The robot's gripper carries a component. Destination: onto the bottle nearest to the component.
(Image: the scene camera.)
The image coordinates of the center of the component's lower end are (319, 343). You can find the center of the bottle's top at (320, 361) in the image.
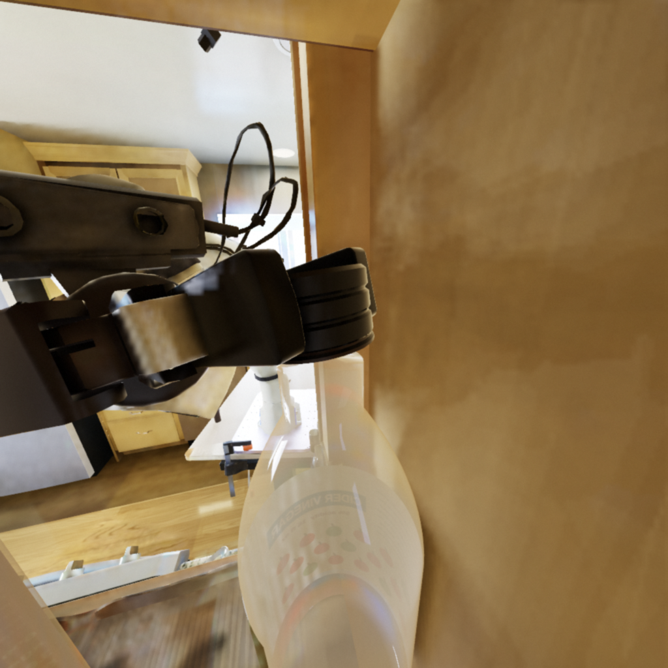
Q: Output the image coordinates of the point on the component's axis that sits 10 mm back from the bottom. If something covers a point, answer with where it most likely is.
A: (312, 307)
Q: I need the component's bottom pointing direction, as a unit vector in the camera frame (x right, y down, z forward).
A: [0.15, 0.96, 0.24]
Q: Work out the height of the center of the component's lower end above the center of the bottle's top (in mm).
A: 6.7
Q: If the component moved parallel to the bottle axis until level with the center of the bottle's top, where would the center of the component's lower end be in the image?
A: (320, 366)
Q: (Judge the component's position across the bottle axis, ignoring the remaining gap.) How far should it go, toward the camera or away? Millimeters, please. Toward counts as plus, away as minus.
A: -3.3 mm
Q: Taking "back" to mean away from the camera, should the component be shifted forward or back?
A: back
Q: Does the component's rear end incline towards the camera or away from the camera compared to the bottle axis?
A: away
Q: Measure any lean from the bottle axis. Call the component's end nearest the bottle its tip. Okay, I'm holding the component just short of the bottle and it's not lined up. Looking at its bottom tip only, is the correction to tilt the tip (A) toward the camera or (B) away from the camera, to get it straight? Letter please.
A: B
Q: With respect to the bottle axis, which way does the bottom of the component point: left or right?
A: right
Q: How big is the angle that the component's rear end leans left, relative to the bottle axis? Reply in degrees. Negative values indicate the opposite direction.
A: +6.2
